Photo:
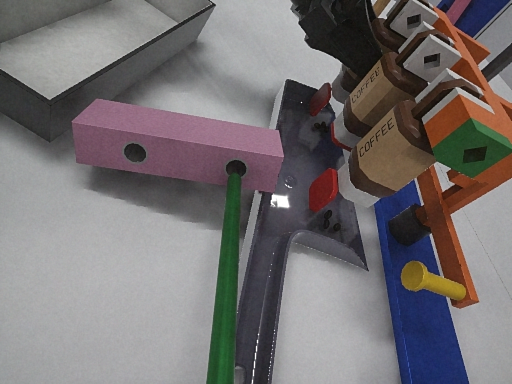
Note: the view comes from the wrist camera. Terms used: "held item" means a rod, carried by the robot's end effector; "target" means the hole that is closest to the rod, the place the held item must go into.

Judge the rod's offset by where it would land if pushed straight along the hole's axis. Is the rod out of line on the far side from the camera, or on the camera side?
On the far side from the camera, 3.0 mm.

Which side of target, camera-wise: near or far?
Far.
